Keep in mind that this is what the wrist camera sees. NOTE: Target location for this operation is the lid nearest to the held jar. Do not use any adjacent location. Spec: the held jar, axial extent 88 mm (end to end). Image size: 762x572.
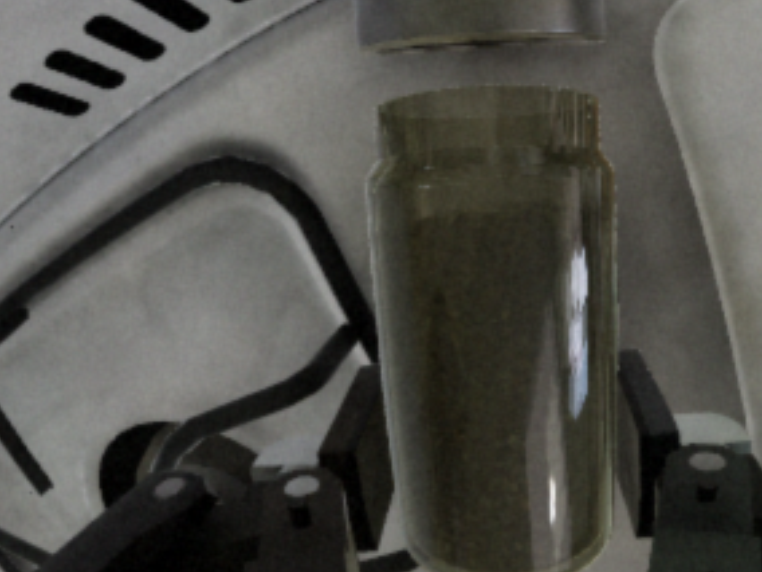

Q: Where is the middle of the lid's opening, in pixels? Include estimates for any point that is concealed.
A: (480, 44)

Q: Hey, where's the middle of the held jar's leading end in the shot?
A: (485, 103)

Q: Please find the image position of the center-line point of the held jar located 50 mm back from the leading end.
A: (499, 369)

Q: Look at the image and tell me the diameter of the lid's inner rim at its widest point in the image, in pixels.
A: 225 px

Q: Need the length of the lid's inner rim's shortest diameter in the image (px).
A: 9 px

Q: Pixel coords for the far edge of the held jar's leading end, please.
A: (486, 117)

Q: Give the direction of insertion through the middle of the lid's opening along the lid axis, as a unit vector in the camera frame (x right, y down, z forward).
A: [-0.05, -0.88, -0.47]

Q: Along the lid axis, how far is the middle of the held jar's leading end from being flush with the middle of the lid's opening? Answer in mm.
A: 11.1 mm

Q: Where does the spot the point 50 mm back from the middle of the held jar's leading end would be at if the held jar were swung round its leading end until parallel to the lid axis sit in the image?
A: (499, 349)

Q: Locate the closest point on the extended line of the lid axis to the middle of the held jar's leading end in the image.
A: (483, 102)

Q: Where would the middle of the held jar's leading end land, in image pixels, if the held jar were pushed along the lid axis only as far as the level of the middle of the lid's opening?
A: (482, 43)

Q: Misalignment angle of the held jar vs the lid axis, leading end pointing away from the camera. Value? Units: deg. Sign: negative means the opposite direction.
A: 12.3

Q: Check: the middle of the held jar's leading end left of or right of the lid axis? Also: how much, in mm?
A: right, 0.4 mm

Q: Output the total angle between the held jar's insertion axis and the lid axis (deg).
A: 12.3°
